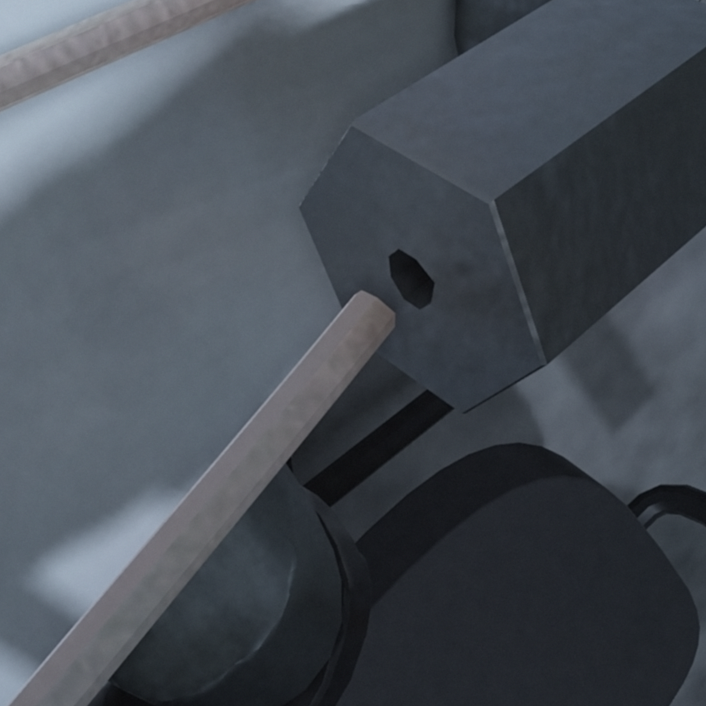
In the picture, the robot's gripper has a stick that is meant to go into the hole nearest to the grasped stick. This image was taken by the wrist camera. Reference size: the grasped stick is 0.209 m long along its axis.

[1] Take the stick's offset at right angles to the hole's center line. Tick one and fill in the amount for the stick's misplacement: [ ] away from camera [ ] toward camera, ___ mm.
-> Away from camera, 1 mm
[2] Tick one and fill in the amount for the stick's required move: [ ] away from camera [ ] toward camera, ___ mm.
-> Toward camera, 1 mm
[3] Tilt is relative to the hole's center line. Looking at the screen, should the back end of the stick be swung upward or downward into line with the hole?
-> upward
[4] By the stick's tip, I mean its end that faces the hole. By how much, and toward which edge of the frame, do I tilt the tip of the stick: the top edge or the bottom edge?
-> 12° toward the bottom edge
